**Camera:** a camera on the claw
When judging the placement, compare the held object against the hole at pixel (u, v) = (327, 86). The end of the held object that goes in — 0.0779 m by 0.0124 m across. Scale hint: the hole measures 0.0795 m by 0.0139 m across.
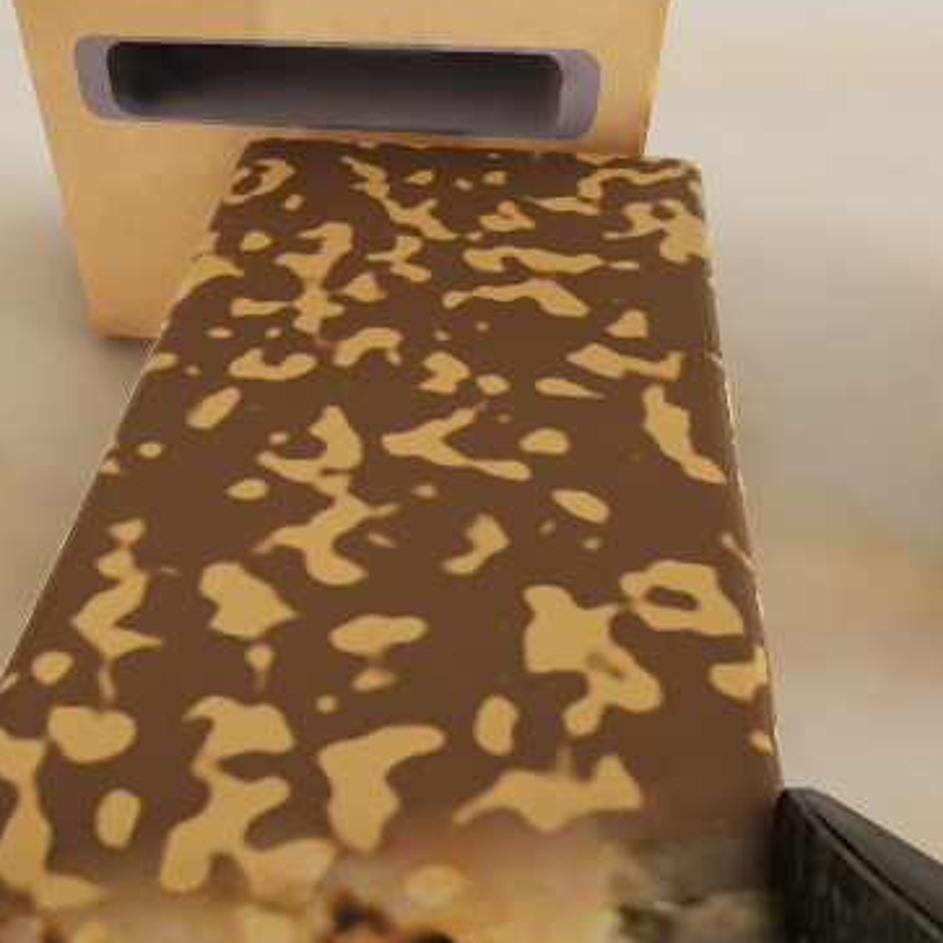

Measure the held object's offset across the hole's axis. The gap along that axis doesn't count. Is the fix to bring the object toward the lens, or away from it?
Toward the lens, 4.8 mm.

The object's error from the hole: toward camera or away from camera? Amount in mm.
Away from camera, 4.8 mm.

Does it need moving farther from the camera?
No.

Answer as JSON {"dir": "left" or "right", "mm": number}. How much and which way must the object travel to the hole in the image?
{"dir": "left", "mm": 27.3}

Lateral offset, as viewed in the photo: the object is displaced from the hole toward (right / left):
Right
